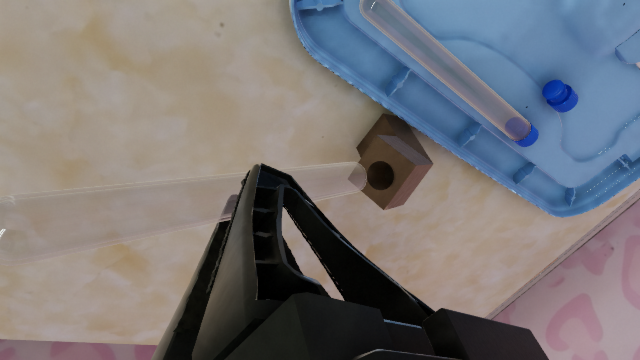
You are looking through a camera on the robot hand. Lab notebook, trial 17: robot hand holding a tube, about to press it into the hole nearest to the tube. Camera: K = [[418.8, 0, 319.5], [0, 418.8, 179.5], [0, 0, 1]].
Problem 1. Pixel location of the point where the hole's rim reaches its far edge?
(366, 177)
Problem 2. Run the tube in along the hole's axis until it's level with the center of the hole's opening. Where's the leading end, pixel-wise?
(377, 174)
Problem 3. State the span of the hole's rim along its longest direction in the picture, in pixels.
29 px
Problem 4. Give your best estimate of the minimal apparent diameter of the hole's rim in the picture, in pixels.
27 px
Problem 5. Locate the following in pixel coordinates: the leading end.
(352, 177)
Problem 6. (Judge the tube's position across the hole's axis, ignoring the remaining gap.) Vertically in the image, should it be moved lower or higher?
Lower
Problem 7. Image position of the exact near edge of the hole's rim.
(393, 174)
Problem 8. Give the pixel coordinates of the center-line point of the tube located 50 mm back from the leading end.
(292, 186)
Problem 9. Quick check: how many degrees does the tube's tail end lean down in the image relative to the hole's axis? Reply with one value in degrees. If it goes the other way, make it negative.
+1.1
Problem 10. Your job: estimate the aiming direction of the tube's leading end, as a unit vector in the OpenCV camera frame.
[0.53, -0.08, 0.84]
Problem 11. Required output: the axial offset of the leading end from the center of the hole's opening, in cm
2.82 cm
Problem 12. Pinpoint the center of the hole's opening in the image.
(380, 175)
